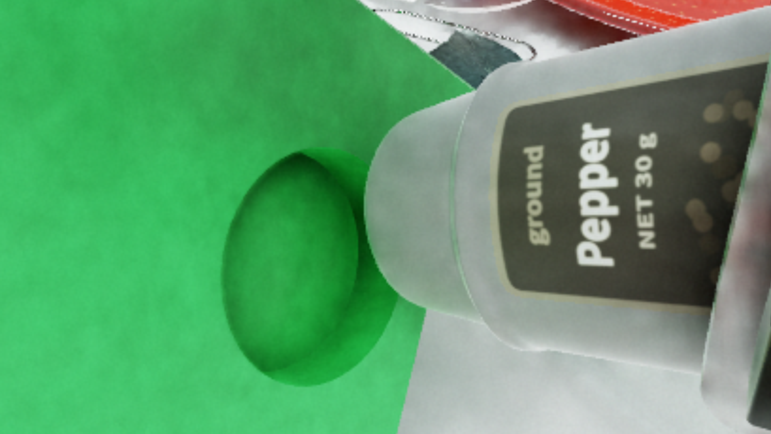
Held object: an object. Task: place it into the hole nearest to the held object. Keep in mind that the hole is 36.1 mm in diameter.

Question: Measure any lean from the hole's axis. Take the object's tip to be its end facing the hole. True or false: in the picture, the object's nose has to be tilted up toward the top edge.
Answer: True
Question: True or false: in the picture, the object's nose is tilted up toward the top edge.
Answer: False
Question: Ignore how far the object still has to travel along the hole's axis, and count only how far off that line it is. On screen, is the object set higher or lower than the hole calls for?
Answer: higher
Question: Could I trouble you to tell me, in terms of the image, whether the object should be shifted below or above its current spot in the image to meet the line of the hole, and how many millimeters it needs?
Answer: Below, 10 mm
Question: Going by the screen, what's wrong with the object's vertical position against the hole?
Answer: It's high
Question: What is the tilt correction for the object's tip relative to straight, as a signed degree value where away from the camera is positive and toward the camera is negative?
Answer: +6°
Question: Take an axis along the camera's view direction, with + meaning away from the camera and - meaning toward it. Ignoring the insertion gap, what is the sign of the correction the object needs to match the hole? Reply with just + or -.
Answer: -
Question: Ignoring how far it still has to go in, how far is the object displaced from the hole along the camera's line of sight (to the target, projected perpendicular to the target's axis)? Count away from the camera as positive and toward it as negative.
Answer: +8 mm
